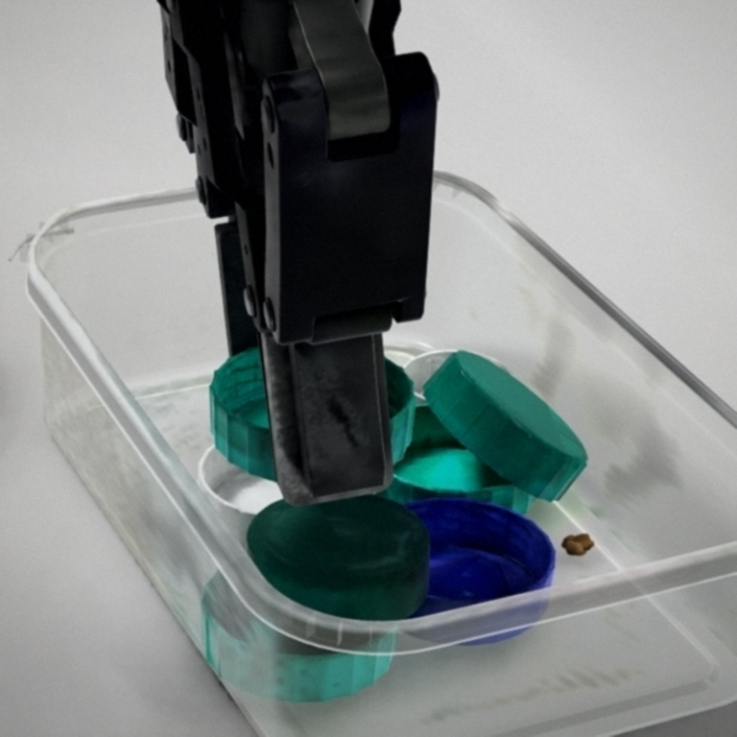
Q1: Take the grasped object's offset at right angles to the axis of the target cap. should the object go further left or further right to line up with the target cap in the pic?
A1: further right

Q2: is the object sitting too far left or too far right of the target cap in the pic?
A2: too far left

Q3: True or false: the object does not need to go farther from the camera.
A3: False
